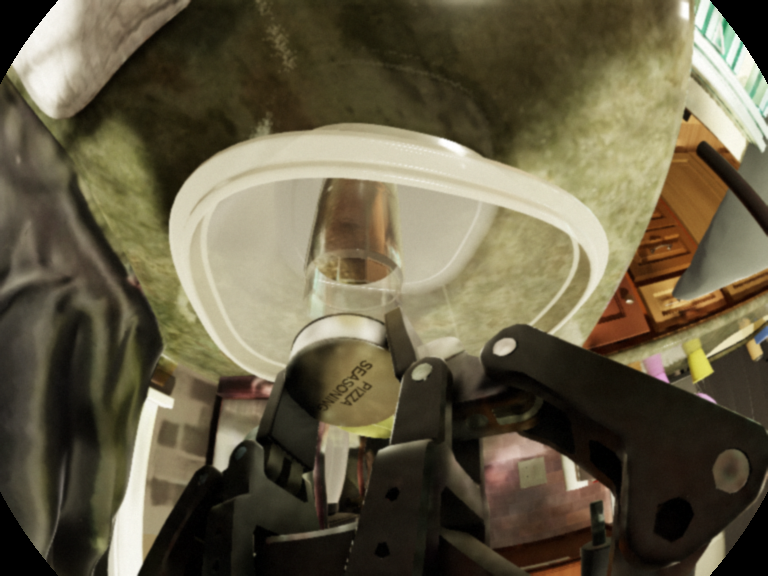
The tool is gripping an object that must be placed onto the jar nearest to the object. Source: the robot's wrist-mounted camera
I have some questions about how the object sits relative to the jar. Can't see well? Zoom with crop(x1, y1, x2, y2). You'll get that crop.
crop(210, 230, 420, 440)
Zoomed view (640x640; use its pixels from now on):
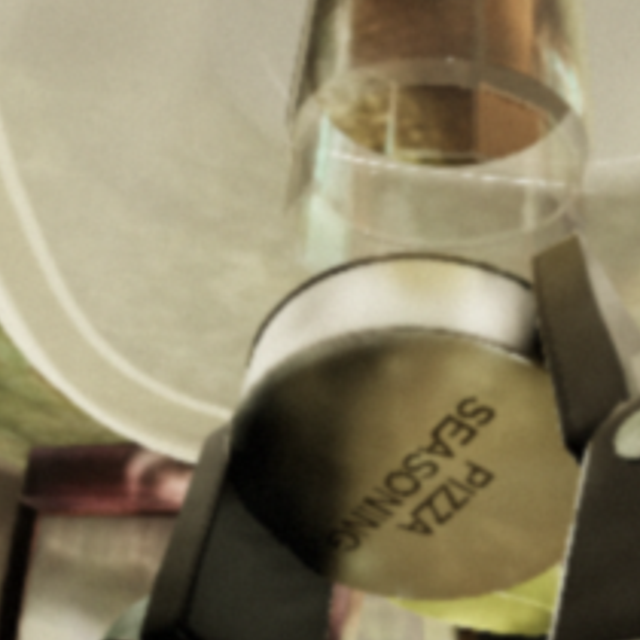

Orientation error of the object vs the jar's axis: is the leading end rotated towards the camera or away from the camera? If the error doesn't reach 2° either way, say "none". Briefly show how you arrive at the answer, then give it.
If it were straight, the object would be seen about 68° from end-on
It's seen about 40° from end-on
Its rear end leans 68 - 40 = 28° towards the camera, so its leading end points away from the camera
Answer: away

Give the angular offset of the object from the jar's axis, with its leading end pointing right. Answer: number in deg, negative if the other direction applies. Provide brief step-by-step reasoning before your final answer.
Leading end at [423, 404]
10 mm back along its center line: [420, 459]
If it were straight, that would be at [421, 481]
The difference has a component of 1.3 px left
At about 8.56 px/mm, that's 1.3 / 8.56 = 0.2 mm
Its rear end leans asin(0.2 / 10) = 1° that way, so its leading end points right
Answer: +1

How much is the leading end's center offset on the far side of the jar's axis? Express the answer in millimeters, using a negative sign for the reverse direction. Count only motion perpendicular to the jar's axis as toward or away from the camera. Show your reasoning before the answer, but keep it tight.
Leading end at [423, 404], jar at [434, 244]
Gap along the axis ≈ 17.3 mm
Pushed straight on, it lands at [428, 283]
Its miss has a component of 39.6 px away from the camera
Scale that way ≈ 4.01 px/mm
Offset = 39.6 / 4.01 = 9.9 mm
Answer: +9.9

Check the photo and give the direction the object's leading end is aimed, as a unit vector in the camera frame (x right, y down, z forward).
[-0.06, -0.43, 0.90]

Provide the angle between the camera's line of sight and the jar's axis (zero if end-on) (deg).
58°

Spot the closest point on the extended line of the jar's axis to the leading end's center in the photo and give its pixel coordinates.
[429, 372]
